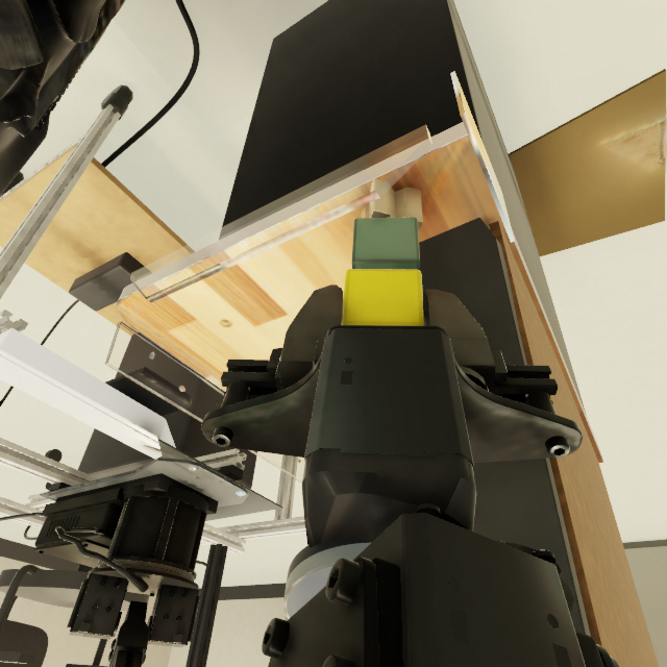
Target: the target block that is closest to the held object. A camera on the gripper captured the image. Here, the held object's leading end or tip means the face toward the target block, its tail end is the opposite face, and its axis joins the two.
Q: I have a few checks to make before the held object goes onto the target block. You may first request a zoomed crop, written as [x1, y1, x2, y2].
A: [310, 250, 480, 420]
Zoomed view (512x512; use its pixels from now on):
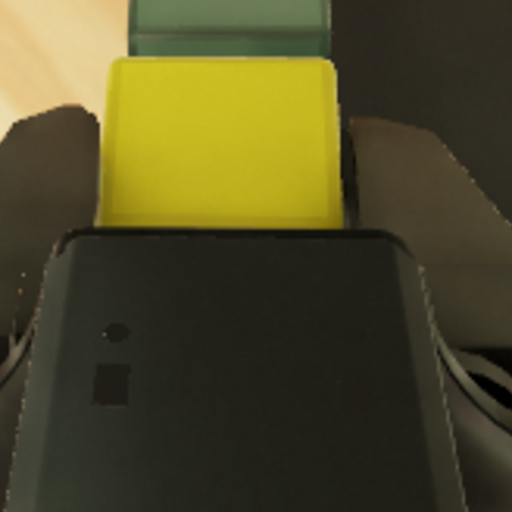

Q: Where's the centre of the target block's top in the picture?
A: (226, 106)

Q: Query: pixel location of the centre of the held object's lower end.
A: (215, 206)

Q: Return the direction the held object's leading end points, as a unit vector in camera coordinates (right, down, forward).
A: [0.07, -0.79, 0.62]

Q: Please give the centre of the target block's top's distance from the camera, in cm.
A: 21.6 cm

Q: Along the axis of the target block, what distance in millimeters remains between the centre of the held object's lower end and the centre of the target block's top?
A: 18.5 mm

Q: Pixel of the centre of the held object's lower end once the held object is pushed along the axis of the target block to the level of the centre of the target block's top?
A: (215, 110)

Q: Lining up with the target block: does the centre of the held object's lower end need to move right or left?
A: Right

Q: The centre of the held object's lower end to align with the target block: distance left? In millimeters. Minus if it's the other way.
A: -1.6

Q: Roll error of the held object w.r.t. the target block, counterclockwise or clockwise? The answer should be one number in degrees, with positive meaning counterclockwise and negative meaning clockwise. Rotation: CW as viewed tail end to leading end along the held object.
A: -1

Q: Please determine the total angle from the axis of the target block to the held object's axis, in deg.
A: 1 degree
